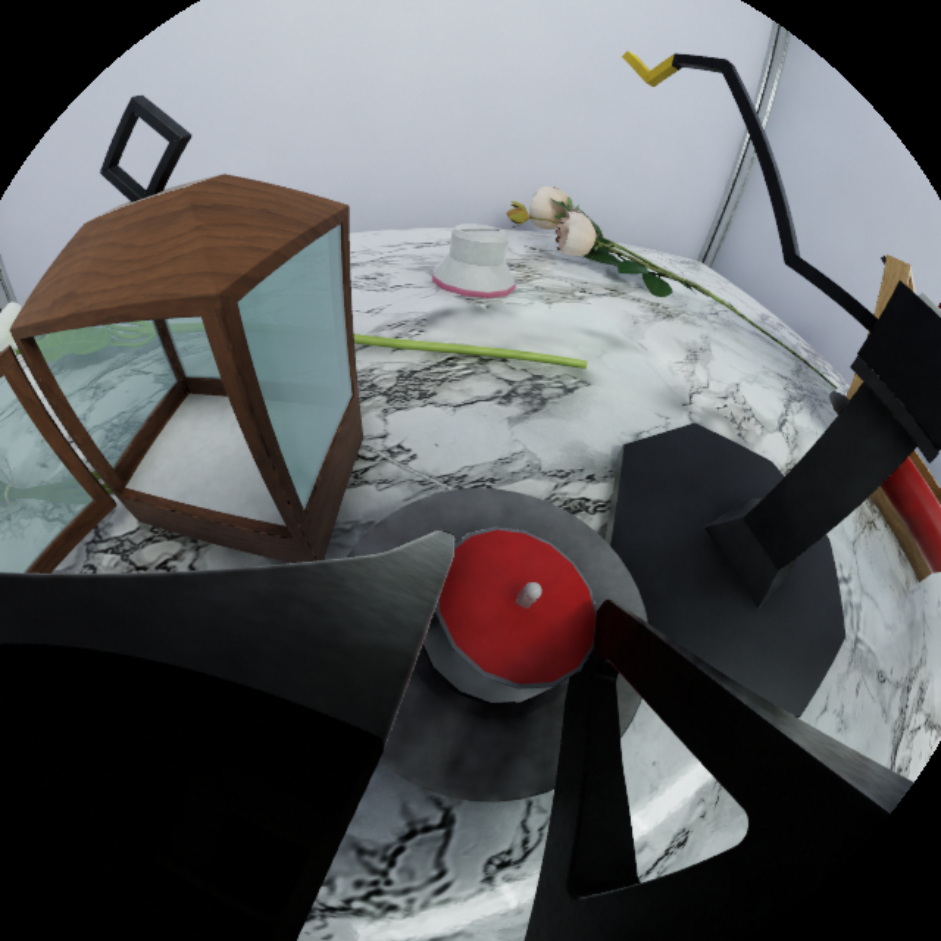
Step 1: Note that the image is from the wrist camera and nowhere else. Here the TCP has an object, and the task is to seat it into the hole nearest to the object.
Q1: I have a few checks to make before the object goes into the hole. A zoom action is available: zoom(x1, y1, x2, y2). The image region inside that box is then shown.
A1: zoom(320, 470, 610, 760)
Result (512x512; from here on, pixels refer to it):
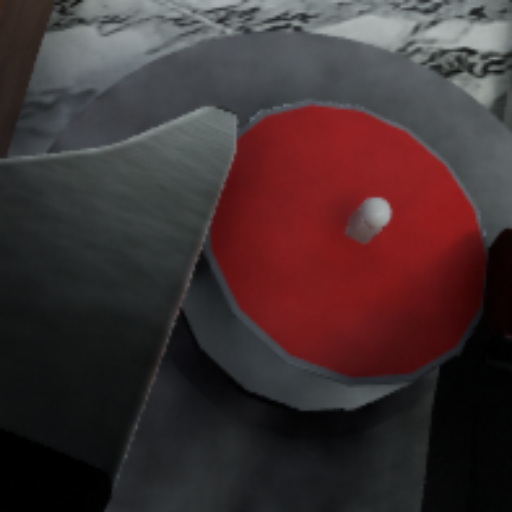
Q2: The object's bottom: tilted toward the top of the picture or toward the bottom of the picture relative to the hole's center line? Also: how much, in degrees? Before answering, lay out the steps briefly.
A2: Bottom at [313, 273]
20 mm back along its center line: [381, 206]
If it were straight, that would be at [349, 224]
The difference has a component of 19.9 px toward the top of the picture
At about 8.42 px/mm, that's 19.9 / 8.42 = 2.4 mm
Its upper end leans asin(2.4 / 20) = 7° that way, so its bottom points toward the bottom of the picture
Final answer: 7° down
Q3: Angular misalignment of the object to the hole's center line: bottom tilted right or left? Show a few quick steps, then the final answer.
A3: Bottom at [313, 273]
20 mm back along its center line: [381, 206]
If it were straight, that would be at [349, 224]
The difference has a component of 34.8 px right
At about 8.78 px/mm, that's 34.8 / 8.78 = 4.0 mm
Its upper end leans asin(4.0 / 20) = 12° that way, so its bottom points left
Final answer: Left
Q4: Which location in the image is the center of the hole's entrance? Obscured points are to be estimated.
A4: [315, 279]
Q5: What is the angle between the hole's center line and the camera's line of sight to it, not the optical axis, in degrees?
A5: 19
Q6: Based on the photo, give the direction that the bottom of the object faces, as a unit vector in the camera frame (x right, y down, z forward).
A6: [-0.32, 0.69, 0.65]
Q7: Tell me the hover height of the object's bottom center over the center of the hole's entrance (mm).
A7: 6.4
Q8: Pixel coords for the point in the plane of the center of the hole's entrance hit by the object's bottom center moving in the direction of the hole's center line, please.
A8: [305, 285]
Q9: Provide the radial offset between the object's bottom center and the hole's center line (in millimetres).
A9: 1.8
